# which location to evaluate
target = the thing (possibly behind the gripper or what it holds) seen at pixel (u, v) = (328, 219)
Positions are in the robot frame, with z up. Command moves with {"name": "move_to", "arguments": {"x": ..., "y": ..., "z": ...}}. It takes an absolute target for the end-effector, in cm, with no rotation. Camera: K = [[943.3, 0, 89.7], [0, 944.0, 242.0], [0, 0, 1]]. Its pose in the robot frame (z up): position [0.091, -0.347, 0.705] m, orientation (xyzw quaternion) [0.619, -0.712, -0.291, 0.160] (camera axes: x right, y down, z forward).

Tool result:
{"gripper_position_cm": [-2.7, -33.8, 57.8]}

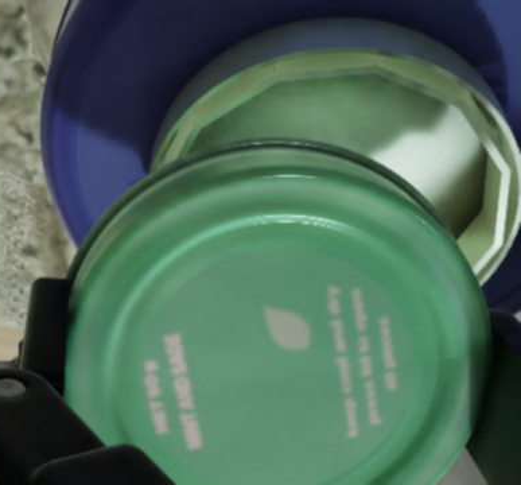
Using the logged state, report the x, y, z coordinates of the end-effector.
[-2.7, -33.8, 57.8]
